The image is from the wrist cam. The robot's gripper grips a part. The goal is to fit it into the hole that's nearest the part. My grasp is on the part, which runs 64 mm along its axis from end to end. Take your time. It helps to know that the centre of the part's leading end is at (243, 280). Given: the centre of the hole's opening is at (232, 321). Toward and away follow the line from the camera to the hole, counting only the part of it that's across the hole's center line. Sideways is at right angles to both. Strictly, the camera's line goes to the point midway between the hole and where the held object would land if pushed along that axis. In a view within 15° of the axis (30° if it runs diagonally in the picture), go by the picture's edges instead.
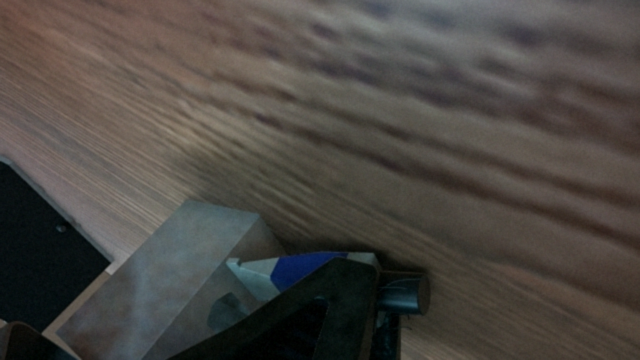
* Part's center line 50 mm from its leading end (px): (375, 290)
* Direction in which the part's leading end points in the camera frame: [-0.85, 0.07, 0.53]
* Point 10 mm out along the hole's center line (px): (250, 330)
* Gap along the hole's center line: 2 mm
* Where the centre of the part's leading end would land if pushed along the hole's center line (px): (239, 278)
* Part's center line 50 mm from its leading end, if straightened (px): (361, 325)

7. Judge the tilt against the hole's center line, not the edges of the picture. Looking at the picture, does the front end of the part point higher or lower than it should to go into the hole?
lower

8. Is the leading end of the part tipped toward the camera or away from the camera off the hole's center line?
Toward

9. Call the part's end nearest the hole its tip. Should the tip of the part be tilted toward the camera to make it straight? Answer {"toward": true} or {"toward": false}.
{"toward": false}
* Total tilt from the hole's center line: 13°
